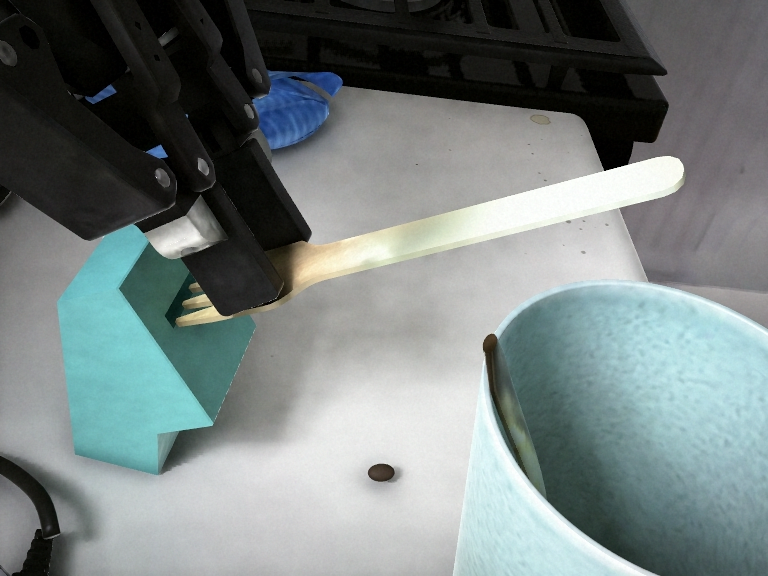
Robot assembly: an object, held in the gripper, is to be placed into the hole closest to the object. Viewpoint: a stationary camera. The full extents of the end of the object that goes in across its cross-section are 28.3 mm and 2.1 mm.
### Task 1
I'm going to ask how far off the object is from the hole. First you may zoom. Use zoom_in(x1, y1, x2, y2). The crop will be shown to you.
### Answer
zoom_in(80, 100, 490, 510)
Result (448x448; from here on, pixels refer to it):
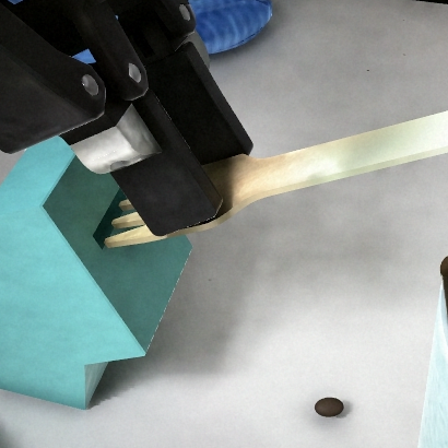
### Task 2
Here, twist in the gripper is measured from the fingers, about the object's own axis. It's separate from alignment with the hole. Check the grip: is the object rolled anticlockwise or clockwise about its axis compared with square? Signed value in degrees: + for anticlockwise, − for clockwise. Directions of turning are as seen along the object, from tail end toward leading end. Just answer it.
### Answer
12.5
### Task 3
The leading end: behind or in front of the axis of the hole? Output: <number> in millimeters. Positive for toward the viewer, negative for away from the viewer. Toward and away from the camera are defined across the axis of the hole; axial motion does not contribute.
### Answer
0.7
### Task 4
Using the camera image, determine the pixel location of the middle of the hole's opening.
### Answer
(116, 208)
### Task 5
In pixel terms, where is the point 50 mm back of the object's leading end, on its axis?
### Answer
(262, 178)
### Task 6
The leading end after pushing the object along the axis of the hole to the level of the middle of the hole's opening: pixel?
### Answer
(116, 215)
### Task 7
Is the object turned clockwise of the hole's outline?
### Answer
No.
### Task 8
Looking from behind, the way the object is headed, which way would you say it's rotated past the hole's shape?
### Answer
Counterclockwise.
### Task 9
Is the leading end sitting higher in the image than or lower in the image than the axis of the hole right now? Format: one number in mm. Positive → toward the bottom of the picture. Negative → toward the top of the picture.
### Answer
2.1
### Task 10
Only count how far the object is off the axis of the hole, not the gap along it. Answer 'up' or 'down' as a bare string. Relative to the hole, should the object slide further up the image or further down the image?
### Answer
up
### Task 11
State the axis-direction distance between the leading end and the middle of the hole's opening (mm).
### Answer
0.3 mm
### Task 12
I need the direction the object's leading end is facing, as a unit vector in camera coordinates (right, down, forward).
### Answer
[-0.90, 0.21, 0.39]
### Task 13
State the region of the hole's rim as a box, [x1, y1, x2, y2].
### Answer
[92, 169, 138, 249]
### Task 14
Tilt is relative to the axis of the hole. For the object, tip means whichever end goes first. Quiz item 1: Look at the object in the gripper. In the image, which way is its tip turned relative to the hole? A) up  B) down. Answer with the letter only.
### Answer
B
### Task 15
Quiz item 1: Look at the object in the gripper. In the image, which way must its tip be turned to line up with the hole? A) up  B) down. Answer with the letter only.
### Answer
A
